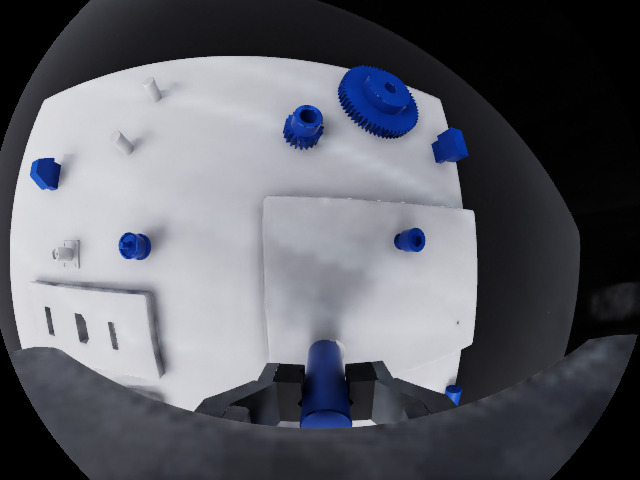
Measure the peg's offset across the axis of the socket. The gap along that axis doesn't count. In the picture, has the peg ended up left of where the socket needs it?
Yes

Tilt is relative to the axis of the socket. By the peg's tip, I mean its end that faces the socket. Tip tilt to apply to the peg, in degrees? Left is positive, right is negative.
+16°

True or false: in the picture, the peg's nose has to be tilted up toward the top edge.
False

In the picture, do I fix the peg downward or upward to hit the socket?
Fix it downward in the picture.

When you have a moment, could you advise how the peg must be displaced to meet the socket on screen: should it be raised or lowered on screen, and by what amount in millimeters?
Lowered, 4.0 mm
